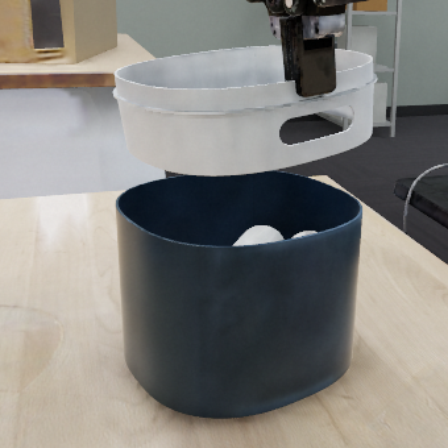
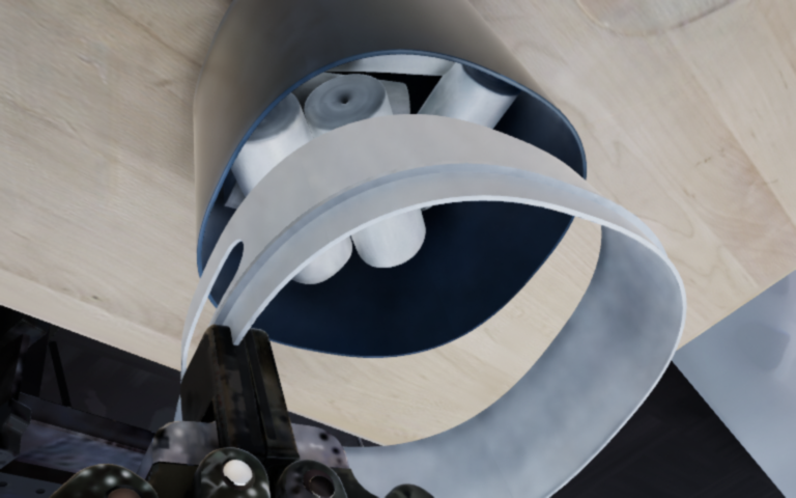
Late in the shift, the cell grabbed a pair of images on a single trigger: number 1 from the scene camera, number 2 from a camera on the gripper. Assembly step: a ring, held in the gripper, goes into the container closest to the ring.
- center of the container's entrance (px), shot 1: [239, 202]
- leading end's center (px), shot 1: [249, 136]
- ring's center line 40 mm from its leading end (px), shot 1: [243, 65]
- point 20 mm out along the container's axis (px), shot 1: [240, 169]
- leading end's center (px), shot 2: [403, 311]
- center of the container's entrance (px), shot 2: [397, 231]
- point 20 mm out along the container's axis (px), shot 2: [412, 269]
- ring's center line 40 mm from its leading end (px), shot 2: [449, 410]
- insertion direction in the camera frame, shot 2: [-0.25, -0.66, 0.71]
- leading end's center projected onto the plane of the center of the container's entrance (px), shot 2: [374, 226]
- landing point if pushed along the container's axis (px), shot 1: [249, 206]

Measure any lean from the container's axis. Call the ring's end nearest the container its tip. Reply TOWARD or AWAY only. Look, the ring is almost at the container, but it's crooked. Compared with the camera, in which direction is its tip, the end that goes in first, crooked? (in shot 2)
AWAY

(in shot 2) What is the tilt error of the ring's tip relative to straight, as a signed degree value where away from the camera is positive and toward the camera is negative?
+4°

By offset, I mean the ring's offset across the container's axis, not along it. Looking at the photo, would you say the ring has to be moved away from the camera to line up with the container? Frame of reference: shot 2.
Yes

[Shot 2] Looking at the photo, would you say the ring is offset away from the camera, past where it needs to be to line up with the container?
No

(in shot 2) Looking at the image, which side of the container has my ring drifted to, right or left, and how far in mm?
Left, 7 mm

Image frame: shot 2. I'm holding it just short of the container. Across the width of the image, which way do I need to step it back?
To the right.
